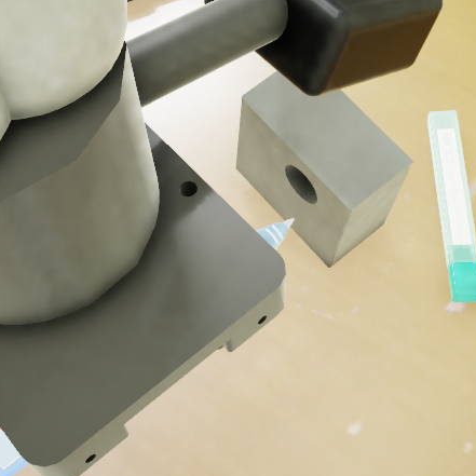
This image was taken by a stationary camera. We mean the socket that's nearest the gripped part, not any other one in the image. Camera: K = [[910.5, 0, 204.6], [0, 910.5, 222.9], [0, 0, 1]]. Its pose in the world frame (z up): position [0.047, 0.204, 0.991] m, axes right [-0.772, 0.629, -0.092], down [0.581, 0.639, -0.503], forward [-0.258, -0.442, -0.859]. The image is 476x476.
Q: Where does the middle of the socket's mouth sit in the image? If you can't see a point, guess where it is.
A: (301, 184)
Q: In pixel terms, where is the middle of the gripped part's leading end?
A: (293, 219)
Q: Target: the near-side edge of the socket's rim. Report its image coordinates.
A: (307, 178)
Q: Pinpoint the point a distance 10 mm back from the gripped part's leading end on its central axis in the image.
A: (270, 236)
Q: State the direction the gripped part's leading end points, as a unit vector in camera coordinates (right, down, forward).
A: [0.77, -0.59, 0.25]
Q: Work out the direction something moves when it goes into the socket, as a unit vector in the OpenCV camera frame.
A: [0.77, -0.58, 0.26]
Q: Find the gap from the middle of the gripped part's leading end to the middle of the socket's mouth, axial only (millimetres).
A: 9 mm
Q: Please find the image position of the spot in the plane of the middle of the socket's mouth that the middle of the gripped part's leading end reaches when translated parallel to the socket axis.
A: (312, 204)
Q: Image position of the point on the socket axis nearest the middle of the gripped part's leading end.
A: (281, 199)
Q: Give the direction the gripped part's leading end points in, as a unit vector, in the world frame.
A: [-1.00, -0.01, 0.01]
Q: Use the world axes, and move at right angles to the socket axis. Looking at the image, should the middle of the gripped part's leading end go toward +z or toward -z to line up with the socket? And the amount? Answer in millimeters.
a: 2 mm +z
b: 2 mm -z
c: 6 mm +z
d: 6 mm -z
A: c
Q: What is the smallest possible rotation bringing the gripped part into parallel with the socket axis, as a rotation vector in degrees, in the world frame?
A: [0, -1, 0]
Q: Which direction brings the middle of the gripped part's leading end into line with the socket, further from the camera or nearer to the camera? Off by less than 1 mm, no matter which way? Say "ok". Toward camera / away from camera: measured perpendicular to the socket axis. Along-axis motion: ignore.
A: Nearer
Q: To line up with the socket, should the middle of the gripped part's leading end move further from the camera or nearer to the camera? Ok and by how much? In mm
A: Nearer, 3 mm
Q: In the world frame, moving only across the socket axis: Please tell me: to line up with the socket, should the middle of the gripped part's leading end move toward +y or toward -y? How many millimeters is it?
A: -y, 6 mm
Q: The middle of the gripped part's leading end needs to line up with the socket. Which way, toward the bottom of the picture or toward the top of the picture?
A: Up
